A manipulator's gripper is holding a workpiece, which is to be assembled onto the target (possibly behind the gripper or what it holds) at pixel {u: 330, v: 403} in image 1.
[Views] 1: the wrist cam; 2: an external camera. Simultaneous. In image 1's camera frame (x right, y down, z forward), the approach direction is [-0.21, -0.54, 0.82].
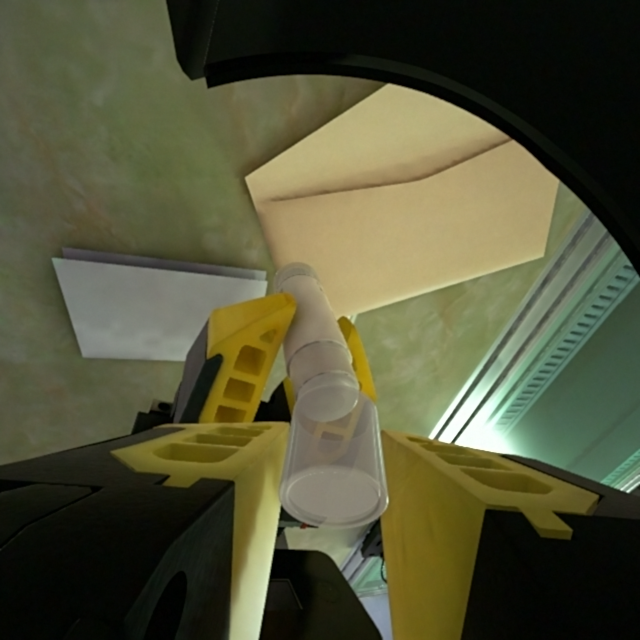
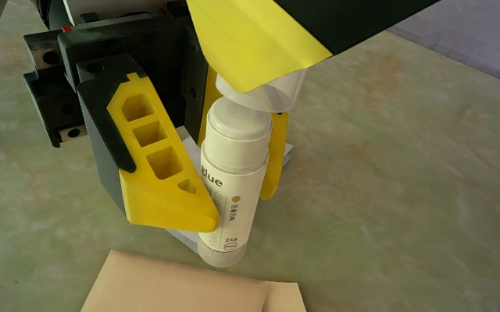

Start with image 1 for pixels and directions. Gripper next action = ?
Tilt the workpiece's back end 15 degrees to the right and 6 degrees away from the viewer, pivoting on its leading end. Shift the workpiece 4 mm away from the viewer. Then guide it straight on.
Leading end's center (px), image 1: (335, 415)
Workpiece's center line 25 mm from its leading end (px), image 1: (332, 496)
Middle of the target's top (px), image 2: (241, 110)
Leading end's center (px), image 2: (255, 93)
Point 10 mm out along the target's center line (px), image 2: (244, 85)
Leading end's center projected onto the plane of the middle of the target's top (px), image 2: (252, 113)
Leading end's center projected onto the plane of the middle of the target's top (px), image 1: (329, 396)
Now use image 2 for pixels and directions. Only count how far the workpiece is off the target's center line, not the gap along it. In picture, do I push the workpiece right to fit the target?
No
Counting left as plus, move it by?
4 mm
